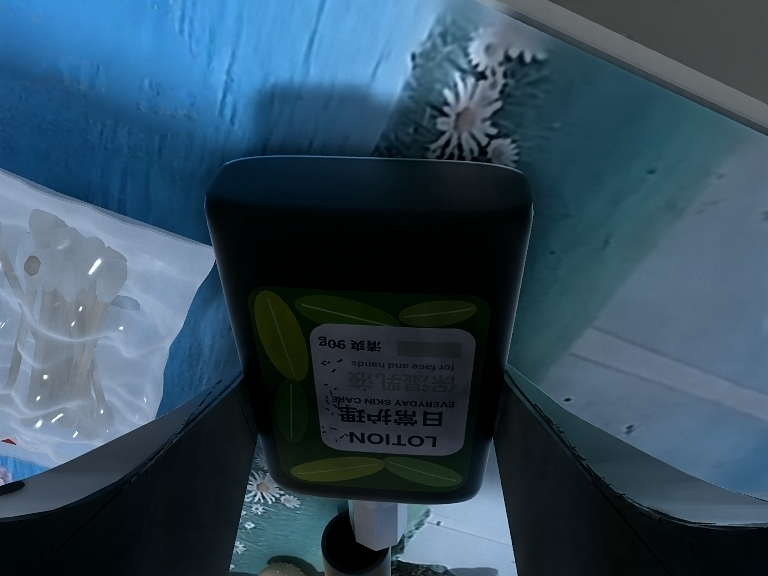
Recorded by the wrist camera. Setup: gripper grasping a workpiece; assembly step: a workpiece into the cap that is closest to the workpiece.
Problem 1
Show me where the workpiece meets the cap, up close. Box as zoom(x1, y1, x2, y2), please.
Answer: zoom(270, 366, 480, 576)
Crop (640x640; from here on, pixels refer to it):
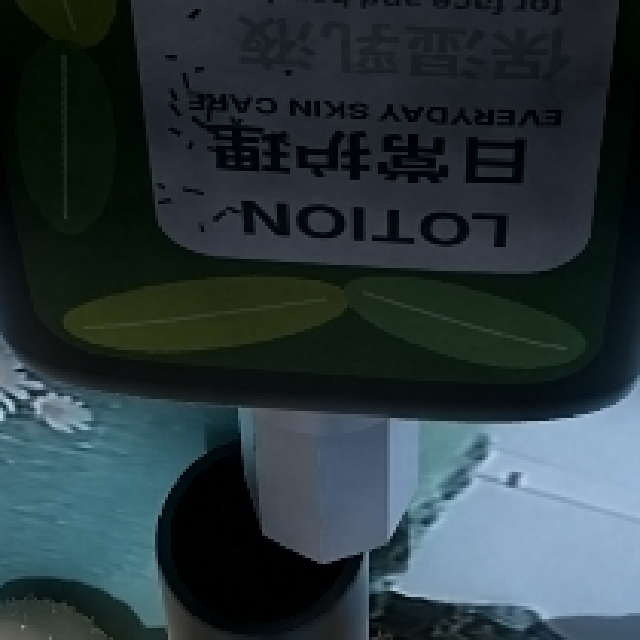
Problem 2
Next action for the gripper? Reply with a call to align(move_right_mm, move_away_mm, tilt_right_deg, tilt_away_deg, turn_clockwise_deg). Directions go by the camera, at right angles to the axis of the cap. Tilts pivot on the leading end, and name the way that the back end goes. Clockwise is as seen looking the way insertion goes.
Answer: align(-7.0, 0.4, 0, 0, 0)
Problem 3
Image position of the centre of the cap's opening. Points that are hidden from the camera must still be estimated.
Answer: (261, 532)
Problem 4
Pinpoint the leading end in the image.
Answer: (330, 480)
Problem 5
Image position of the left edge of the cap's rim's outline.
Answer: (169, 538)
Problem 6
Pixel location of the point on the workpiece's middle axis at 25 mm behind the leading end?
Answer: (326, 331)
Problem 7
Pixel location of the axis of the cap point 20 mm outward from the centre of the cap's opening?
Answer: (252, 421)
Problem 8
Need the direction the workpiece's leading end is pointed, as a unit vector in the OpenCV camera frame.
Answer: [0.01, 0.77, 0.64]
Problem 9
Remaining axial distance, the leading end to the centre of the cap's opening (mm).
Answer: 9.4 mm
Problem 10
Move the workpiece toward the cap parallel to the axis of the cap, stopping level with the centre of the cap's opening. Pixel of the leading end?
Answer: (332, 530)
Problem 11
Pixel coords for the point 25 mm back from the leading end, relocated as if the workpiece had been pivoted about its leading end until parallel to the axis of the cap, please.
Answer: (326, 330)
